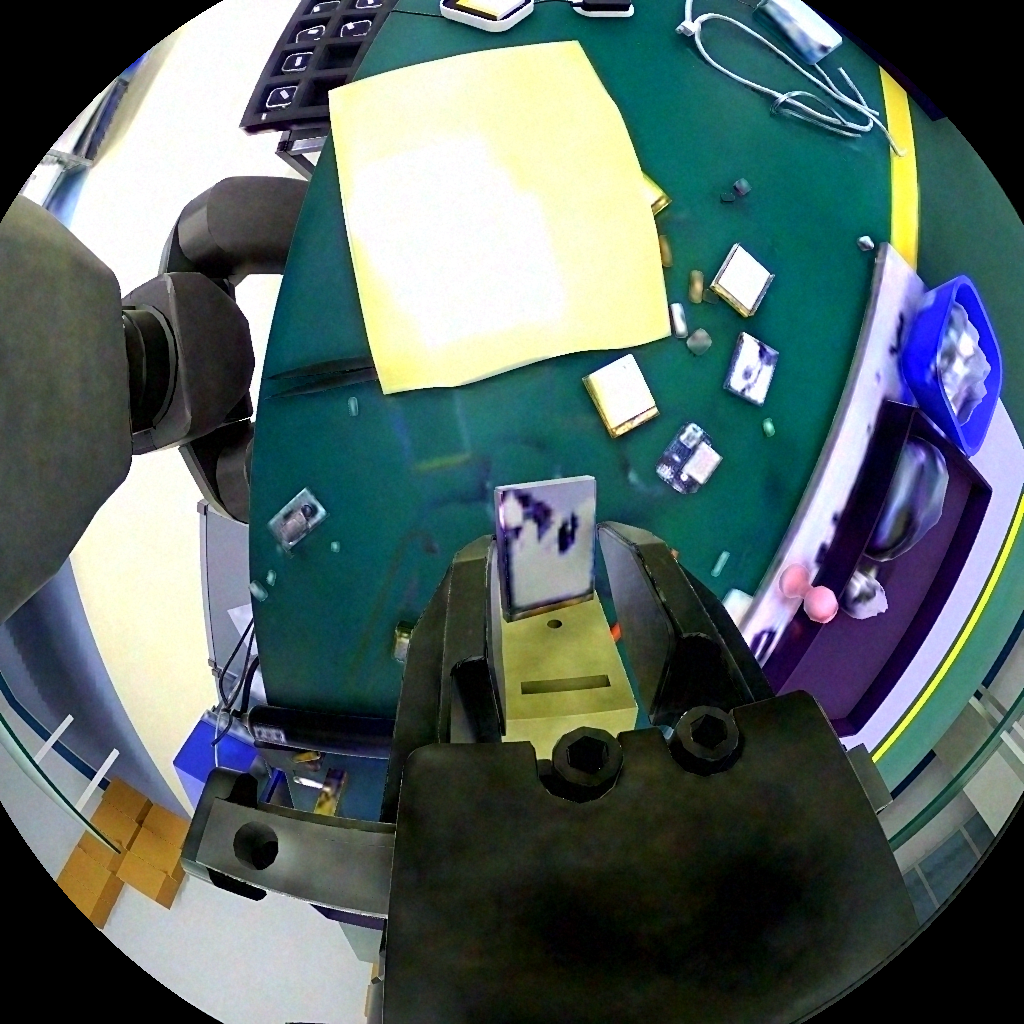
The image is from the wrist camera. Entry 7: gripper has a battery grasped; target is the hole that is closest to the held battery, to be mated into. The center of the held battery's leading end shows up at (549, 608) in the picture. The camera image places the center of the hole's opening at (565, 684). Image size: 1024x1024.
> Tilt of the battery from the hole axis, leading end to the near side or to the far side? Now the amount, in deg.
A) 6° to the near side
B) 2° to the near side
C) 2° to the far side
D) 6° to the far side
A
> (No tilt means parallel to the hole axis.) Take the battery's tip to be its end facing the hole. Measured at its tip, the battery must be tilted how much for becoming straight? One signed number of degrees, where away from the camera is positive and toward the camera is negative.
+6°
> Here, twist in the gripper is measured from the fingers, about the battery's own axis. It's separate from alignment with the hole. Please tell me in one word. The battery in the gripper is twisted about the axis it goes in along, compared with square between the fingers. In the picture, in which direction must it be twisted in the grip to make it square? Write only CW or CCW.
CW
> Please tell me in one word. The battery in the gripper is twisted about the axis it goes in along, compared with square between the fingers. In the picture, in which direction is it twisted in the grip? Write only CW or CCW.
CCW
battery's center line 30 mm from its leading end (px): (547, 505)
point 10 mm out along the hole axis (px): (566, 662)
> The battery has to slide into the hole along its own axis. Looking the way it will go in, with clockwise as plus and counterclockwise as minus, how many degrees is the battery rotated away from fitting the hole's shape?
-23°
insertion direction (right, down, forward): [0.06, 0.93, 0.35]
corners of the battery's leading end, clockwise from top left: (501, 616), (586, 594), (594, 600), (508, 624)
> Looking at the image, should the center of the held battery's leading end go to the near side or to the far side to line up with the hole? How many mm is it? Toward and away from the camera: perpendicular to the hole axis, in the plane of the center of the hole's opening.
far side, 0.6 mm
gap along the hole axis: 31.2 mm
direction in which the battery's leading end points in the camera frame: [0.05, 0.97, 0.25]
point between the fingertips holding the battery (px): (547, 535)
